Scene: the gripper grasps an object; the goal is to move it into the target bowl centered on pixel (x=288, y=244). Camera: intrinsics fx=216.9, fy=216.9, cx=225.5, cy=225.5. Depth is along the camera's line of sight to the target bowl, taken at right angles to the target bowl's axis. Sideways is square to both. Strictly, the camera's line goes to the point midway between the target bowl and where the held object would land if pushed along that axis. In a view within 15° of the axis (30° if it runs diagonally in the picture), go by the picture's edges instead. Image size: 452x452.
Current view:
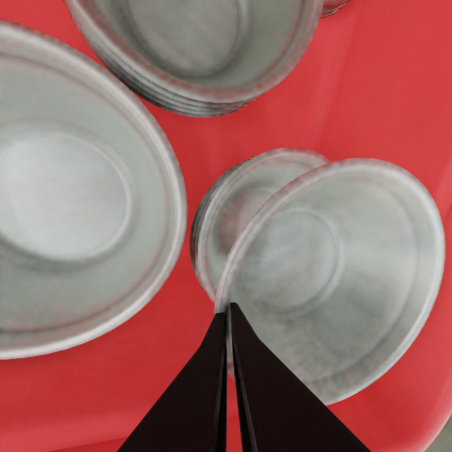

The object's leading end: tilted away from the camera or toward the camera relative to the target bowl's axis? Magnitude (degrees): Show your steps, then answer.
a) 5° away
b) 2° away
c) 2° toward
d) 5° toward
Leading end at (291, 261)
50 mm back along its center line: (339, 294)
If it were straight, that would be at (345, 293)
The difference has a component of 4.6 px toward the camera
At about 1.14 px/mm, that's 4.6 / 1.14 = 4.0 mm
Its tail end leans asin(4.0 / 50) = 5° that way, so its leading end points away from the camera
So: a
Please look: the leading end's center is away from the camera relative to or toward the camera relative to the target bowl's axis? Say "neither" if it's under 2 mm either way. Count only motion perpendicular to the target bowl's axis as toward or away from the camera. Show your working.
Leading end at (291, 261), target bowl at (288, 244)
Gap along the axis ≈ 6.0 mm
Pushed straight in, it lands at (286, 258)
Its miss has a component of 5.3 px away from the camera
Scale that way ≈ 0.97 px/mm
Offset = 5.3 / 0.97 = 5.5 mm
So: away
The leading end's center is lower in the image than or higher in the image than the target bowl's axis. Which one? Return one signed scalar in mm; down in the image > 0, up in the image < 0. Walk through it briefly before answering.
Leading end at (291, 261), target bowl at (288, 244)
Gap along the axis ≈ 6.0 mm
Pushed straight in, it lands at (286, 258)
Its miss has a component of 13.7 px down in the image
Scale that way ≈ 1.24 px/mm
Offset = 13.7 / 1.24 = 11.0 mm
So: 11.0
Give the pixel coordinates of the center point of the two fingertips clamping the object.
(227, 314)
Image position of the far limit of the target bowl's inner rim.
(339, 272)
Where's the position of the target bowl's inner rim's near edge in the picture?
(218, 204)
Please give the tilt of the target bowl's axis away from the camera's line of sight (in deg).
41
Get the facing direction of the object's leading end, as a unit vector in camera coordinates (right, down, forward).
[-0.26, -0.22, 0.94]
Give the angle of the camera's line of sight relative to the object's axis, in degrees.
39
